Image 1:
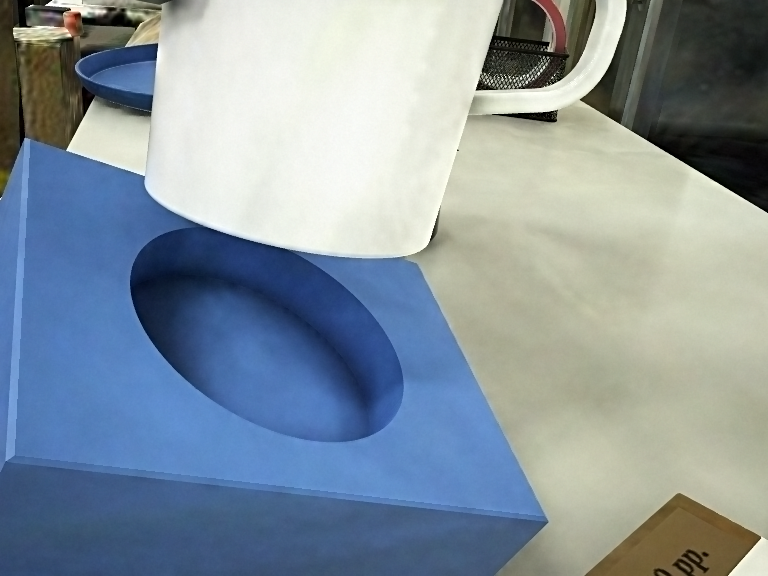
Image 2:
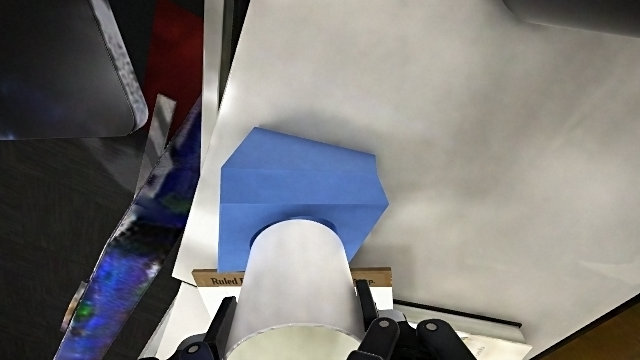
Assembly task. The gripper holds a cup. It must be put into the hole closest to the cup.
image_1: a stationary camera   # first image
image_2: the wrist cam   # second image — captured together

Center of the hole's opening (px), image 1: (276, 324)
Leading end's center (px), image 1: (290, 211)
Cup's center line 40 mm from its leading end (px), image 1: (325, 34)
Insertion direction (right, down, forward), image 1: [-0.52, 0.73, 0.45]
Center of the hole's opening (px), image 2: (294, 241)
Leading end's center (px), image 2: (297, 256)
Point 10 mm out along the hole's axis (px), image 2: (296, 253)
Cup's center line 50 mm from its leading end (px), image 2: (298, 319)
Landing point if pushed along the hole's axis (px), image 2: (293, 230)
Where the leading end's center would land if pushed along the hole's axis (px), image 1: (250, 277)

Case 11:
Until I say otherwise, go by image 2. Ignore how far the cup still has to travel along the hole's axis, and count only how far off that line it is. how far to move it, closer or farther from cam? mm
farther, 16.0 mm

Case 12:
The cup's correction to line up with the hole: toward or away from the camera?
Away

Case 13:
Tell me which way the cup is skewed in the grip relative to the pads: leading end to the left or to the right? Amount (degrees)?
0°

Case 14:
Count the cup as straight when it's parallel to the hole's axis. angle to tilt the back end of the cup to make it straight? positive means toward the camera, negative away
-22°

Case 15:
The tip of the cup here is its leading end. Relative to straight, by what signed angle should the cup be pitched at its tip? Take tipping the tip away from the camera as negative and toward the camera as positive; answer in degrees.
+22°

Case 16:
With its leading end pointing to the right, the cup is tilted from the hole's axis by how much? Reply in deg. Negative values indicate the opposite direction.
6

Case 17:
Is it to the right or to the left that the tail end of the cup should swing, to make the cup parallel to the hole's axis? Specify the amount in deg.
Right, 6°
